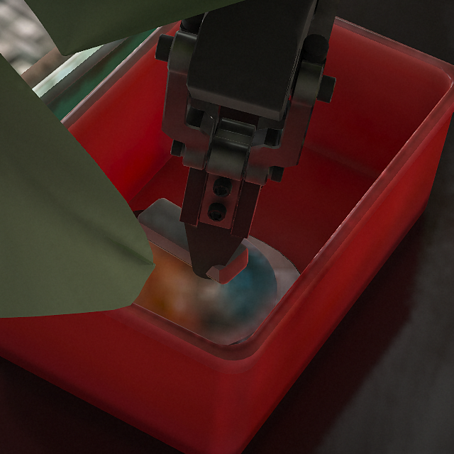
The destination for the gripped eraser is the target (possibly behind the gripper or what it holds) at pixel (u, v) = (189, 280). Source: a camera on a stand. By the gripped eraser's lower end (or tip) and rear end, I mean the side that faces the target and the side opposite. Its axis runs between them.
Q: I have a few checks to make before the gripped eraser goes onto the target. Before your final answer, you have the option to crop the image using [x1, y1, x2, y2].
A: [40, 120, 290, 370]
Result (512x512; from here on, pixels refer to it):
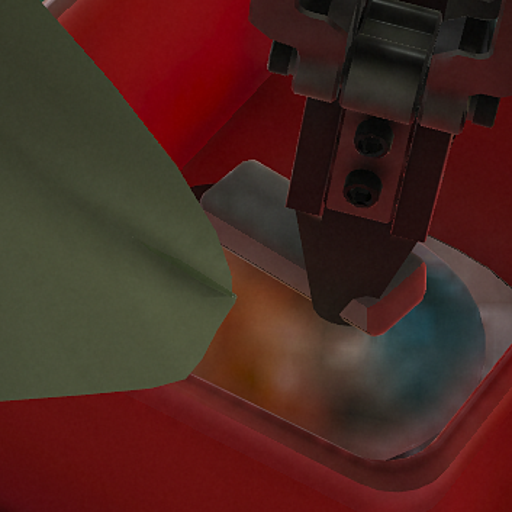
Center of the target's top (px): [305, 327]
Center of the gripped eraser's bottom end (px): [312, 268]
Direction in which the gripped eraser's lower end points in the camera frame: [-0.01, 0.71, 0.70]
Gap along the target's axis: 13.0 mm
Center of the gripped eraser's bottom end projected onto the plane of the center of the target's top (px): [307, 326]
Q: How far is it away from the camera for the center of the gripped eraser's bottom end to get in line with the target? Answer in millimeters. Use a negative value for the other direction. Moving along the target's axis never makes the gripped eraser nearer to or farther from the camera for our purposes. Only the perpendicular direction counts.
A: -0.3
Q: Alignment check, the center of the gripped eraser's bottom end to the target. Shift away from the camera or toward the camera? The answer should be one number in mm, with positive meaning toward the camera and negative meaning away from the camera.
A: 0.3
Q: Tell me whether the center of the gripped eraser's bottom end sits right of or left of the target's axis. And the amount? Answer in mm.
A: Right, 0.4 mm
